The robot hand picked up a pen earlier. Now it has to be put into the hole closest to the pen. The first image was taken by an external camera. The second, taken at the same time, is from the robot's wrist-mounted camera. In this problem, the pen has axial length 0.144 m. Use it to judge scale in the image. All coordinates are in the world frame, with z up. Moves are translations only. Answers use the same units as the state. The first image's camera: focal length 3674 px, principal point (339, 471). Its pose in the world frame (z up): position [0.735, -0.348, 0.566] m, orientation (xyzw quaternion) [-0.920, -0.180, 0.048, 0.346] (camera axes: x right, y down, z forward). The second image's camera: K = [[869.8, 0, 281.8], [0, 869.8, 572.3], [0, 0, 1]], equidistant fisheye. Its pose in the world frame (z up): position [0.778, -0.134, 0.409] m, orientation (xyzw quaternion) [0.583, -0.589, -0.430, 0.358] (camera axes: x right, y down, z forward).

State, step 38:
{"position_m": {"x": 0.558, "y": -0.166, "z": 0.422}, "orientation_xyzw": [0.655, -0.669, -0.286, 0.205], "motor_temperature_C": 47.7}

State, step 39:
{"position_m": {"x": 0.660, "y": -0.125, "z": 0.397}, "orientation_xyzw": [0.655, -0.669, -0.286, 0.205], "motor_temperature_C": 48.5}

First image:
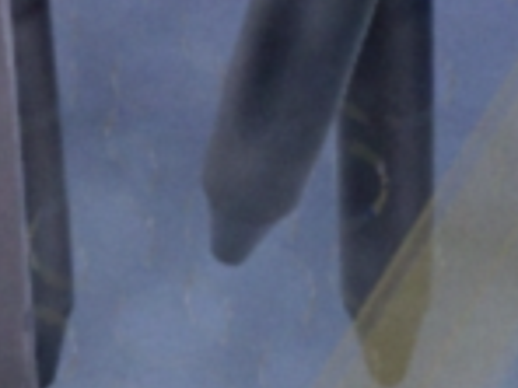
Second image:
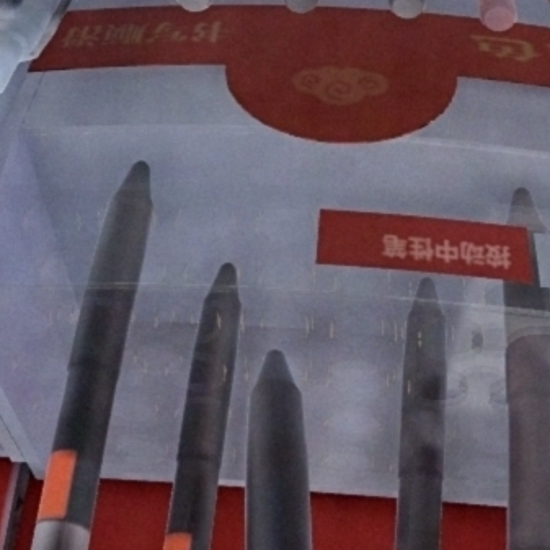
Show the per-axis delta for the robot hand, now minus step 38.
{"x": 0.102, "y": 0.041, "z": -0.025}
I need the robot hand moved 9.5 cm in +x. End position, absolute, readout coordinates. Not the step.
{"x": 0.755, "y": -0.125, "z": 0.397}
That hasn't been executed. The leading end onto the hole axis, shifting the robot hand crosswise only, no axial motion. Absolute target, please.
{"x": 0.662, "y": -0.125, "z": 0.397}
